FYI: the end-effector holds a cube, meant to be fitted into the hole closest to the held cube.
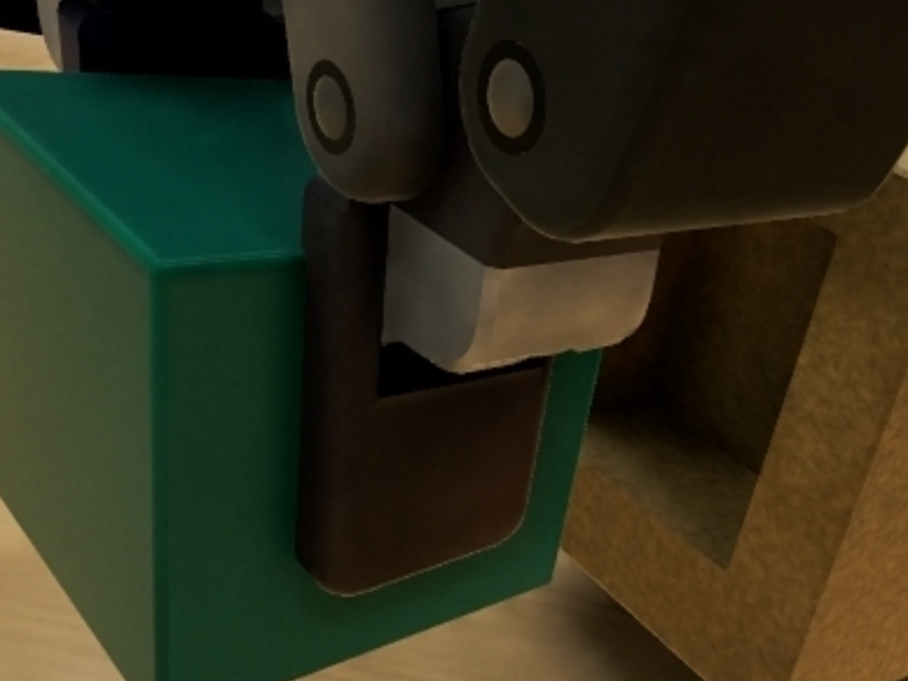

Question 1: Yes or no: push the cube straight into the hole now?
No. Swing the cube's rear end 6 degrees toward the top of the picture, pivoting on its leading end. Turn it 3 degrees anticlockwise, as seen from its rear end. Move the cube 2 mm toward the bottom of the picture and 1 mm toward the viewer. Then slide it straight in.
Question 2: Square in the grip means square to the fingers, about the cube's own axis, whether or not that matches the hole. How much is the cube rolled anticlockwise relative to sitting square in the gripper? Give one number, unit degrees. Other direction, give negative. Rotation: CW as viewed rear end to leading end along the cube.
-1
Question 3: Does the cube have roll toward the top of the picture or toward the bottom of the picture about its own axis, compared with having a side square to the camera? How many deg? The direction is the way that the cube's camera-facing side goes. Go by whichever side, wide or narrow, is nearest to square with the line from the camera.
Down, 31 degrees
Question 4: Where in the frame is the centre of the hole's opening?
(659,340)
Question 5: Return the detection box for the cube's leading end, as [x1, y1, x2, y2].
[356, 79, 633, 587]
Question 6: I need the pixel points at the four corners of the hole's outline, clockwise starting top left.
(596,117), (838,235), (726,575), (529,416)
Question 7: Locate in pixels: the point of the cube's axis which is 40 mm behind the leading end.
(104,388)
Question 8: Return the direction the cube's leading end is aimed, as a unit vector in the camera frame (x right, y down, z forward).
[0.68, -0.21, 0.71]
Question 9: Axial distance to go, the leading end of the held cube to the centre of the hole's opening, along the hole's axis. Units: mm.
29 mm
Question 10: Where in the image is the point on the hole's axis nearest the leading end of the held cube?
(475,348)
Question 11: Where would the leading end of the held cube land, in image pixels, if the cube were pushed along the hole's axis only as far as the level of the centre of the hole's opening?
(654,326)
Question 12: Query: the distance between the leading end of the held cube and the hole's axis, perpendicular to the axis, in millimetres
2 mm
